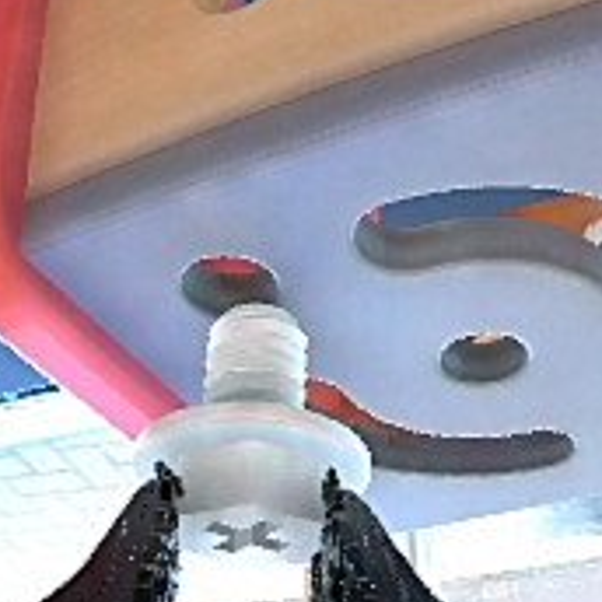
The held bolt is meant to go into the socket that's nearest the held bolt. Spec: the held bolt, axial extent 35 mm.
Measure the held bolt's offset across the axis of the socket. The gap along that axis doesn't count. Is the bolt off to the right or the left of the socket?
It's off to the right.
